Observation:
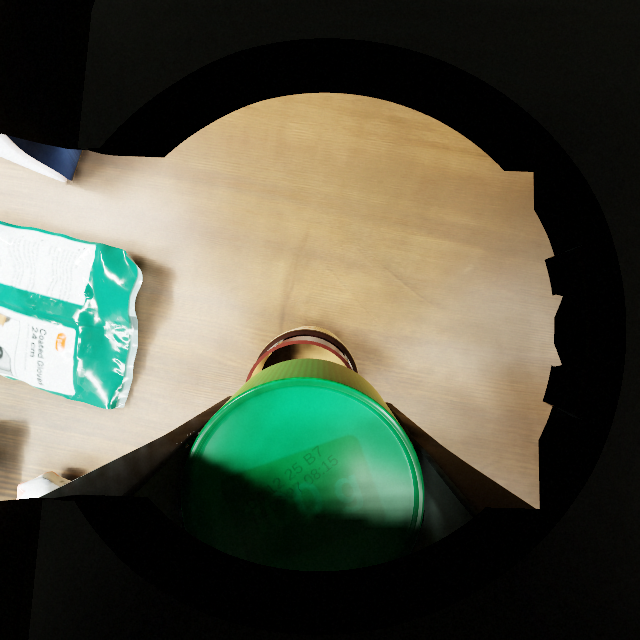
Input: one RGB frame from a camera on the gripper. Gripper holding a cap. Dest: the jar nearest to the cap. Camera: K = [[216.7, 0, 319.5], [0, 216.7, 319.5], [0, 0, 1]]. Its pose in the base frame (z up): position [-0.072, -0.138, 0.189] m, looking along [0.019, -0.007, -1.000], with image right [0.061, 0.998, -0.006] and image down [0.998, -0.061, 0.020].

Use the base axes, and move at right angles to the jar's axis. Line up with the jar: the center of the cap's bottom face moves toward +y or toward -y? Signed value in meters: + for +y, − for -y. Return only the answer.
-0.0041
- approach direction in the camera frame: [0.01, -0.02, 1.00]

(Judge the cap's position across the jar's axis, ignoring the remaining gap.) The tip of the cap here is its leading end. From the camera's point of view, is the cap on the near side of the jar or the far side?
The far side.

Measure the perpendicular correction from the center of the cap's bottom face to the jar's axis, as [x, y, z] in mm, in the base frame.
[-8.4, -4.1, 0.0]
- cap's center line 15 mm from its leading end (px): [304, 475]

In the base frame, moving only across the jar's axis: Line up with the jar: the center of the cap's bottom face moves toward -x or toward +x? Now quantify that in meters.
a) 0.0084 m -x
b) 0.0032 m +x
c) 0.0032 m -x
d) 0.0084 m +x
a
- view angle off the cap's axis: 32°

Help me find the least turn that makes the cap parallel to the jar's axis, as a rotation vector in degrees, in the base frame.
[0, 0, 0]
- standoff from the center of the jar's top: 0.0265 m
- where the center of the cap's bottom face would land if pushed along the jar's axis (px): [310, 414]

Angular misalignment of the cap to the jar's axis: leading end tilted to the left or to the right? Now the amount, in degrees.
0°

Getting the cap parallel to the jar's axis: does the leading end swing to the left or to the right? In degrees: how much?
0°
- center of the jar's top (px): [301, 398]
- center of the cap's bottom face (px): [307, 446]
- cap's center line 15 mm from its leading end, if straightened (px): [304, 475]
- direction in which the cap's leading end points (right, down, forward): [0.00, -0.03, 1.00]

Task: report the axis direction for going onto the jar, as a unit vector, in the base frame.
[0.00, 0.00, -1.00]
